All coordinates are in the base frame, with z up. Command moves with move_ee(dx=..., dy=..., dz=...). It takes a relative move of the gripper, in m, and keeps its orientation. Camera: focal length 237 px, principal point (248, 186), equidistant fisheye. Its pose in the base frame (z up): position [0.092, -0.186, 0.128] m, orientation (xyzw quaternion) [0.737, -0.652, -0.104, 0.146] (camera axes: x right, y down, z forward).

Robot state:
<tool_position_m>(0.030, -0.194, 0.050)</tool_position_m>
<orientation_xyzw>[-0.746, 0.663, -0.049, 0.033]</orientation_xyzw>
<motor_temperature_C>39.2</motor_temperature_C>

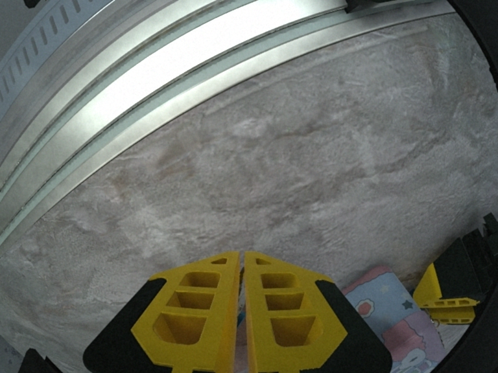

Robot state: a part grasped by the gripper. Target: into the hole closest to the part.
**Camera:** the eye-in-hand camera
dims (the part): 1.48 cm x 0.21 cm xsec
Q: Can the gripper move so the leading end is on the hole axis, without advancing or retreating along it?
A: move_ee(dx=0.000, dy=0.000, dz=-0.003)
